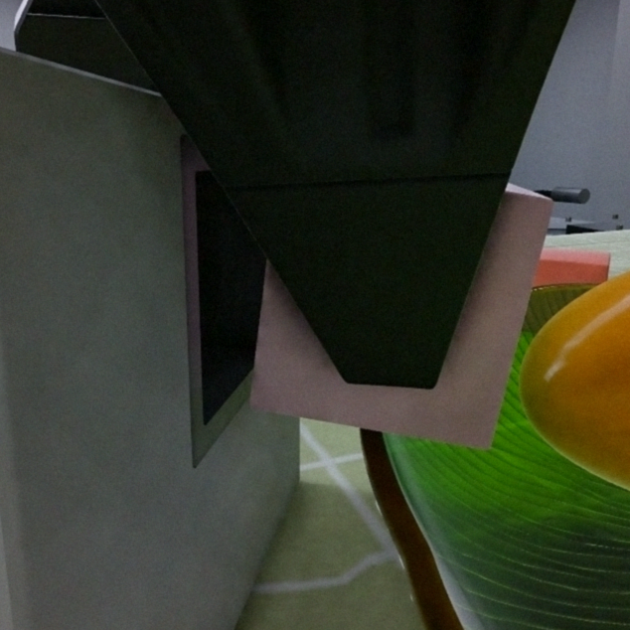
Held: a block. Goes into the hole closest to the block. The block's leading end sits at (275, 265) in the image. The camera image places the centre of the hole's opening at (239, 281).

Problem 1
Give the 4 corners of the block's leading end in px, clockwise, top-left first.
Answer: (273, 157), (299, 152), (276, 333), (243, 408)
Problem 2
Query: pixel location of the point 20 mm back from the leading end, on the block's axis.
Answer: (401, 284)
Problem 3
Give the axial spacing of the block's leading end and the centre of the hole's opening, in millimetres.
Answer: 6.2 mm
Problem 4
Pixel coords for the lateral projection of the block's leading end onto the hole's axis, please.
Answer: (275, 283)
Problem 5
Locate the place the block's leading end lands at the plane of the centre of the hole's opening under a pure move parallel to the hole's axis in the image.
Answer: (238, 263)
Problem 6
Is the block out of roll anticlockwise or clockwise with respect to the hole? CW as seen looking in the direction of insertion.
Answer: Anticlockwise
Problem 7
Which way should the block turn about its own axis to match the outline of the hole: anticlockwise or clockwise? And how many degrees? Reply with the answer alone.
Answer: Clockwise, 3°
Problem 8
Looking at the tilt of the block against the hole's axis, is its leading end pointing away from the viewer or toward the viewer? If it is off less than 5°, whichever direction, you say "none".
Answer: Toward
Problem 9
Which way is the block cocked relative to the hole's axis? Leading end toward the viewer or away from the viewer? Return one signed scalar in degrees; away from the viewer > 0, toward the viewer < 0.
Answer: -9
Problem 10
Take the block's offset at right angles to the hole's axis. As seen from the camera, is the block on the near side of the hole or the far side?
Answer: near
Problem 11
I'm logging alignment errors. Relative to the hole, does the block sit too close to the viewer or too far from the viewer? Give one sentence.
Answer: It sits too close to the viewer.
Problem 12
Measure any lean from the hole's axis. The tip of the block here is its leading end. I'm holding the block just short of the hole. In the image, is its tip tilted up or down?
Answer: Up
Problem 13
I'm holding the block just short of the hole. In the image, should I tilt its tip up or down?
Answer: Down
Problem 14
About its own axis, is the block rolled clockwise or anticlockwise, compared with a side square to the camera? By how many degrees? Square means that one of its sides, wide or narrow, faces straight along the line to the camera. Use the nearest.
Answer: Anticlockwise, 13°
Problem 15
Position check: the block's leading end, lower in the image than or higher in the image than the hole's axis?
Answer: Higher
